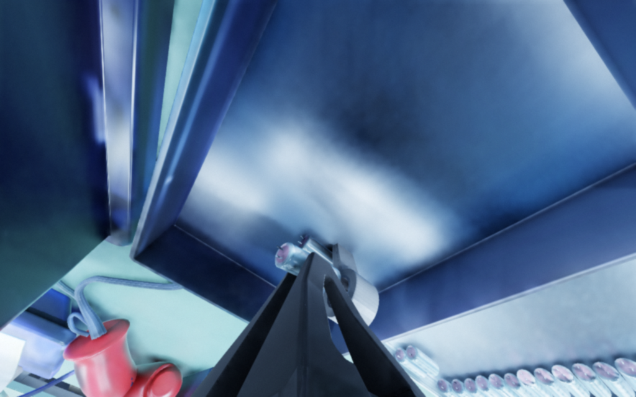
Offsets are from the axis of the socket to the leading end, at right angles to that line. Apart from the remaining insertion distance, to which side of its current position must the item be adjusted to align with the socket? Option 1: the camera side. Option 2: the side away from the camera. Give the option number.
1

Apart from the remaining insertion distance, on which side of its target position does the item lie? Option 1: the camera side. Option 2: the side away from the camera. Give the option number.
2

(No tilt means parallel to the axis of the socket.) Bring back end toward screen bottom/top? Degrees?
Toward screen top, 6°

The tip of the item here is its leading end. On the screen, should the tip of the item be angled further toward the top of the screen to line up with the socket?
No

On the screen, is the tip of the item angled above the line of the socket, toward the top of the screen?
Yes

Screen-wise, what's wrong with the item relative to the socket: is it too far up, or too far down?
It's too far up on the screen.

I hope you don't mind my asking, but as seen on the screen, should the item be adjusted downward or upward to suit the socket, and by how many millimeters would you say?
Downward, 3.4 mm

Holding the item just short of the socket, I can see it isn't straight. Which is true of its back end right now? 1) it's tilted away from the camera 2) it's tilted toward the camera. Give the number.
2
